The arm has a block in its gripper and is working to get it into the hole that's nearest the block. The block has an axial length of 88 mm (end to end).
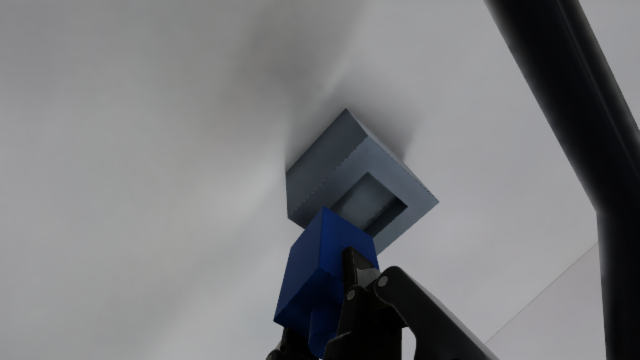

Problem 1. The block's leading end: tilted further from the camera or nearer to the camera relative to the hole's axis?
further
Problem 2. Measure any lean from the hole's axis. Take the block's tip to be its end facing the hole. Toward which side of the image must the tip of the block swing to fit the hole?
Left
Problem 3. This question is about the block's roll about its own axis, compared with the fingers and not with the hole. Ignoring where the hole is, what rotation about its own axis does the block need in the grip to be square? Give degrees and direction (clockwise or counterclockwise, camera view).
8° clockwise
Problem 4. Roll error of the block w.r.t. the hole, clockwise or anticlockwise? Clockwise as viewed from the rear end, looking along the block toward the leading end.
anticlockwise
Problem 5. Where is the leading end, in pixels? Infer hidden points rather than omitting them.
(330, 242)
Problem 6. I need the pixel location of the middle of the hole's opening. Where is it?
(365, 211)
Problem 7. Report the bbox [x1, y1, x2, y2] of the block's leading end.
[290, 205, 372, 276]
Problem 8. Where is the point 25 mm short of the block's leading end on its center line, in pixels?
(330, 263)
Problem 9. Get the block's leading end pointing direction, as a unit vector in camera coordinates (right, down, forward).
[0.05, -0.36, 0.93]
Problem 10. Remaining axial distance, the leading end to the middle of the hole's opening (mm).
23.6 mm
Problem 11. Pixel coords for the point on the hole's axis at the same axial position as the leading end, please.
(374, 228)
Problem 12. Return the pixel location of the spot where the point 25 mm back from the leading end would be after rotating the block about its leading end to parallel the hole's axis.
(336, 266)
